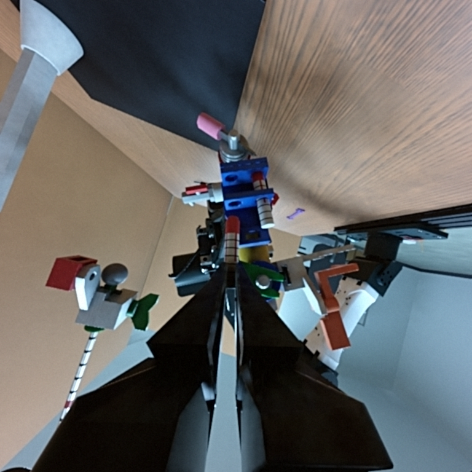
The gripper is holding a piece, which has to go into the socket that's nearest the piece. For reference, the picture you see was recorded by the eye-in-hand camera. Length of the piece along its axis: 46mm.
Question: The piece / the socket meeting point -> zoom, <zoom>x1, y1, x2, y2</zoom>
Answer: <zoom>170, 170, 270, 270</zoom>
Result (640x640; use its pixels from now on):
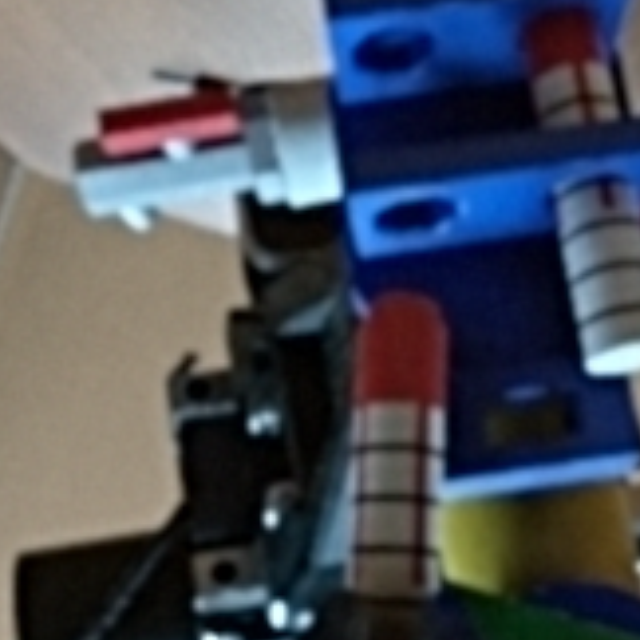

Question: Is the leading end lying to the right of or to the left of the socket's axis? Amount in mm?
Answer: 3.1 mm left

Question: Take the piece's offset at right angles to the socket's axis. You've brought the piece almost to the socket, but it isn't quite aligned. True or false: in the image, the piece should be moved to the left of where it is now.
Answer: False

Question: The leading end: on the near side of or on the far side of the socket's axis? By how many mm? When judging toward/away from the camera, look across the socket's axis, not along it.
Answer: 6.3 mm to the near side

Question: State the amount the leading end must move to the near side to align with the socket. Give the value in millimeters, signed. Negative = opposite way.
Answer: -6.3

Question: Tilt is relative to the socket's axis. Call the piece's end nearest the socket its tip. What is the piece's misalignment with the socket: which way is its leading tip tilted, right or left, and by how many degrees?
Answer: Right, 10 degrees

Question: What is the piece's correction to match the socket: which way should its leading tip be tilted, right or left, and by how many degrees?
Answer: Left, 10 degrees
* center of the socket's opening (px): [418, 217]
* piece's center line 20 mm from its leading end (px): [396, 489]
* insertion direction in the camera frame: [-0.15, -0.97, 0.21]
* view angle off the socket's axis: 67°
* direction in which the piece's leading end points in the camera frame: [0.03, -0.98, 0.21]
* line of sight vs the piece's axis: 71°
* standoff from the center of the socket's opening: 12.1 mm
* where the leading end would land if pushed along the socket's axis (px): [387, 198]
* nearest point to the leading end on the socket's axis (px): [434, 316]
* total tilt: 10°
